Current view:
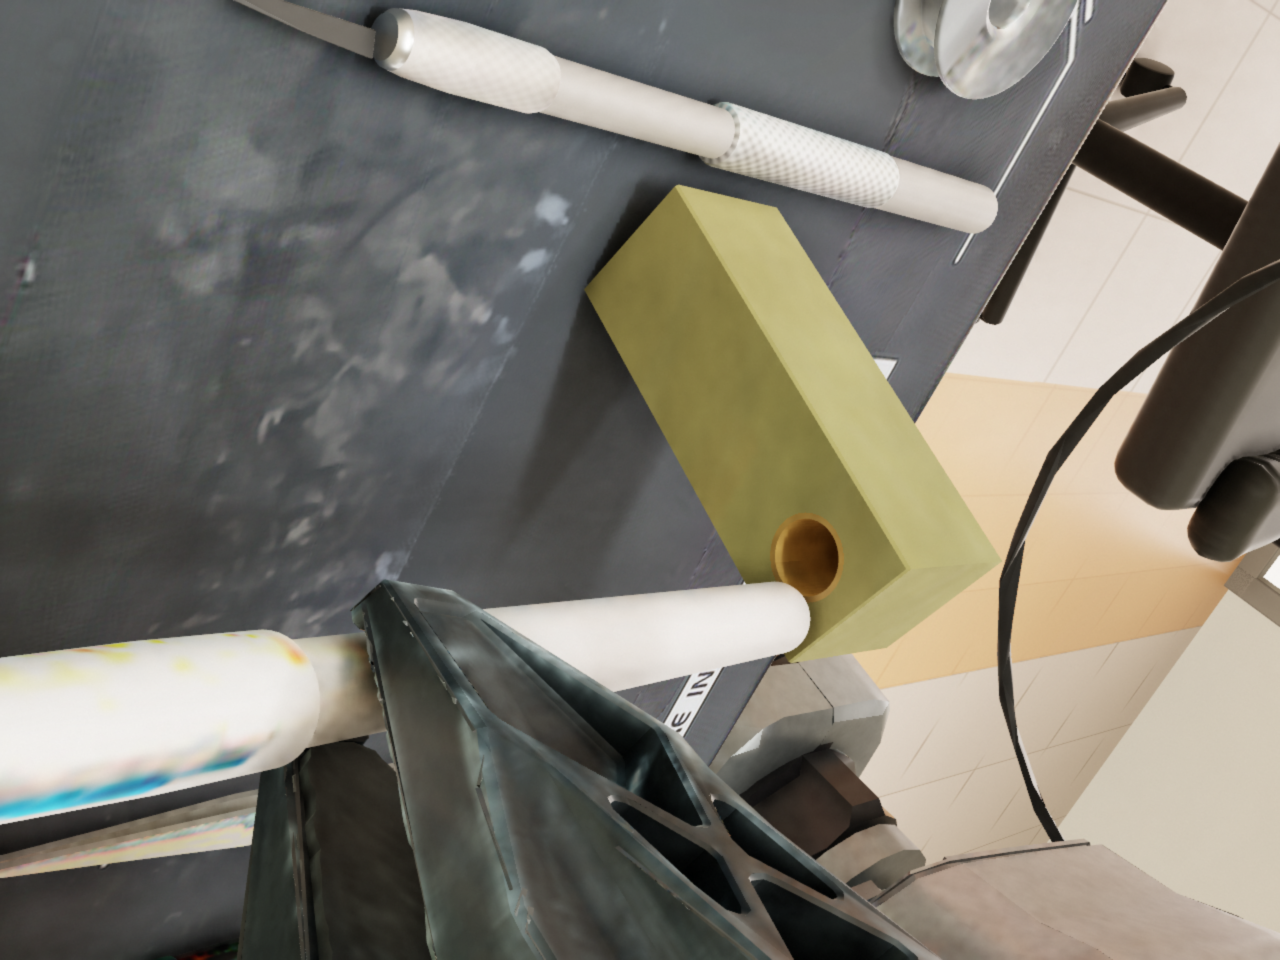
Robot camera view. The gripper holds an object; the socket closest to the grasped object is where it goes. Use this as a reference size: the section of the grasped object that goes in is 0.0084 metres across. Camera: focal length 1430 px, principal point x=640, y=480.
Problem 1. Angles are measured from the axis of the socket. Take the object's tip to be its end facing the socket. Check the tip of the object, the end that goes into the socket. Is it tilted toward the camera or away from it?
Away from it
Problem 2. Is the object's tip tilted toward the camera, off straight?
No.
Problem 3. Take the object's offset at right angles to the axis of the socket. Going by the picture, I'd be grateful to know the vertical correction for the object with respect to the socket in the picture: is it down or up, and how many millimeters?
Up, 7 mm
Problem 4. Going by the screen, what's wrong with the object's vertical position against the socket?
It's low
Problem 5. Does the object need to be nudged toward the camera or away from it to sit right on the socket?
Toward it
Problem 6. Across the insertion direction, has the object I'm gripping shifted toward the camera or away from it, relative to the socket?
It has shifted away from the camera.
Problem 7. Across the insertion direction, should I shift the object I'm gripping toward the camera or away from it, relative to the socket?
I should shift it toward the camera.
